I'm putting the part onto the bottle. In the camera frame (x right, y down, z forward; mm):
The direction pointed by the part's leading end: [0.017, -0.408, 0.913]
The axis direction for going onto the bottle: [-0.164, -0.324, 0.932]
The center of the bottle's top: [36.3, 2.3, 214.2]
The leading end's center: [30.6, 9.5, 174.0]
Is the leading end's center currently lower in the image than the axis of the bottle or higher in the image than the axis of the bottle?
higher
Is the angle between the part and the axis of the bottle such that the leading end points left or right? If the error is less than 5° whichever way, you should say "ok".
right
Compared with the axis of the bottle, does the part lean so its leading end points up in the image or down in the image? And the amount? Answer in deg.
up, 5°
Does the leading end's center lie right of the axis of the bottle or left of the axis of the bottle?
left
